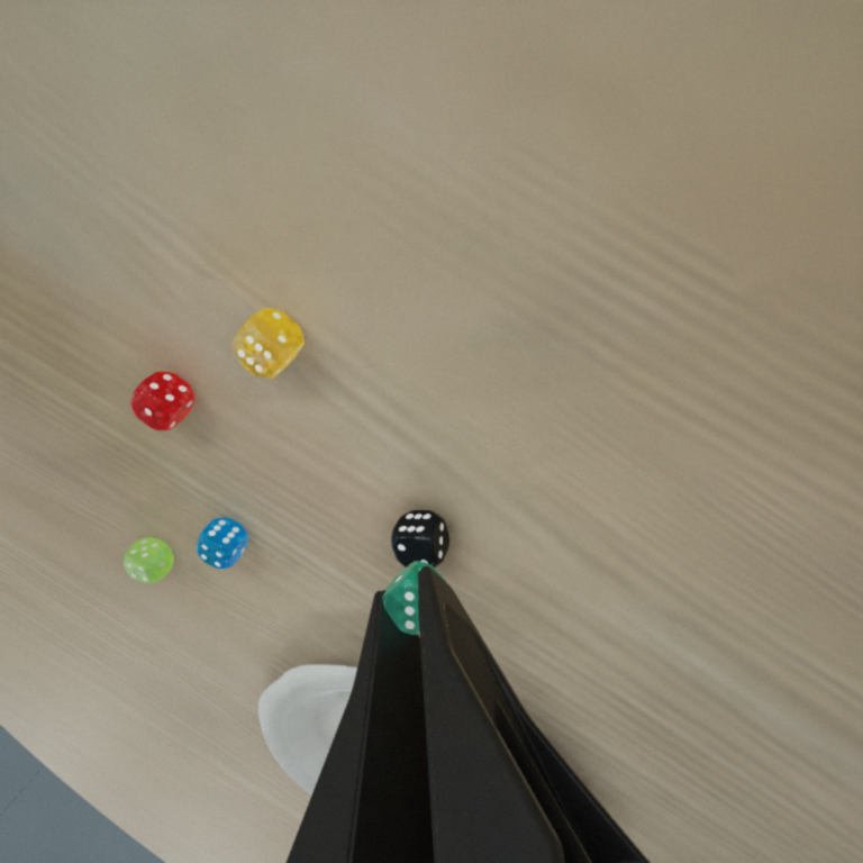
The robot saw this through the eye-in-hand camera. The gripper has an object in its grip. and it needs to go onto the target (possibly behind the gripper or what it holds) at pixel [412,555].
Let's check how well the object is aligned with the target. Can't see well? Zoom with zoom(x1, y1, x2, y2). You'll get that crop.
zoom(330, 480, 510, 660)
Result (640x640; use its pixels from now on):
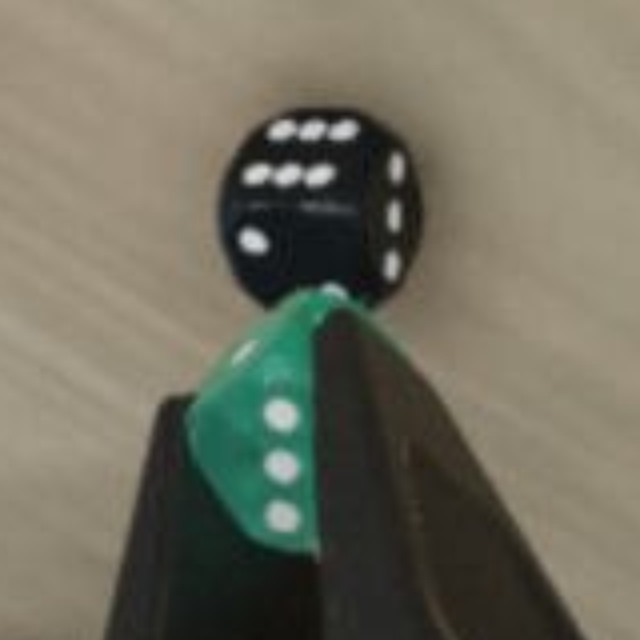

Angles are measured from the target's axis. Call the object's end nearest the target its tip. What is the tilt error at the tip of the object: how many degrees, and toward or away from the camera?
20° away from the camera

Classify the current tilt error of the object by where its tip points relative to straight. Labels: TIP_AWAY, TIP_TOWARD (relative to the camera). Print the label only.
TIP_AWAY

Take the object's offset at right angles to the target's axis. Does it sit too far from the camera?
No.
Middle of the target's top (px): (293, 268)
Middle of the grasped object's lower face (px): (326, 373)
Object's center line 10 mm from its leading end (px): (295, 438)
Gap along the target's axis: 11.0 mm
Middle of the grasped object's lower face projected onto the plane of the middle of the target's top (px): (371, 277)
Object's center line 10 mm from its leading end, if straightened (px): (281, 469)
